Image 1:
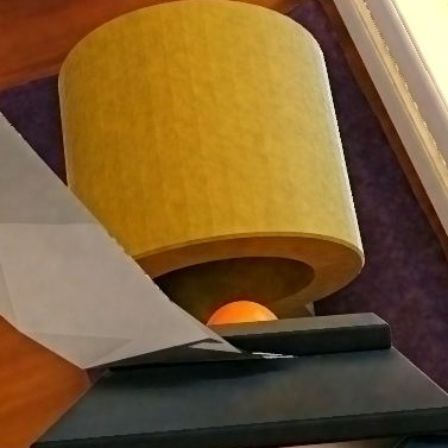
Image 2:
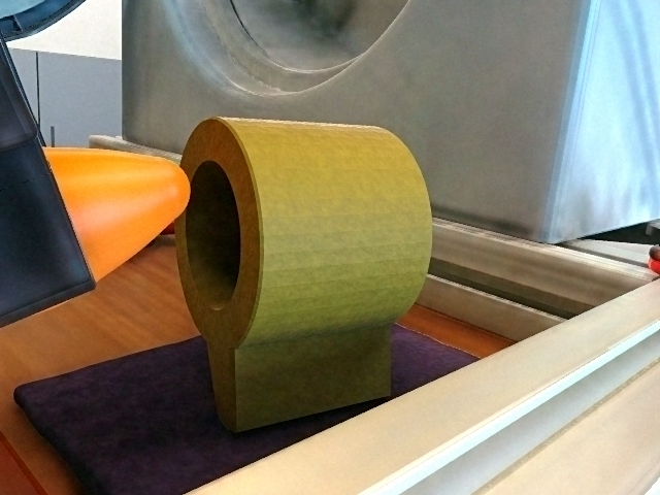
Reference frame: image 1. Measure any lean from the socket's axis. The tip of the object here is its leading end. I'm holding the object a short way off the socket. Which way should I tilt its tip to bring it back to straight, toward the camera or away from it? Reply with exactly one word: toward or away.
away
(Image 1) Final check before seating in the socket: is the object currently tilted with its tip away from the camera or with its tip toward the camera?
It is tilted with its tip 18° toward the camera.
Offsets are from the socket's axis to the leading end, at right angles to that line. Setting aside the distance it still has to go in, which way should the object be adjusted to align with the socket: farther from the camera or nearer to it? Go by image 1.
Farther
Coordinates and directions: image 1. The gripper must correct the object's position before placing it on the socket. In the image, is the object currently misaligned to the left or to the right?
To the right
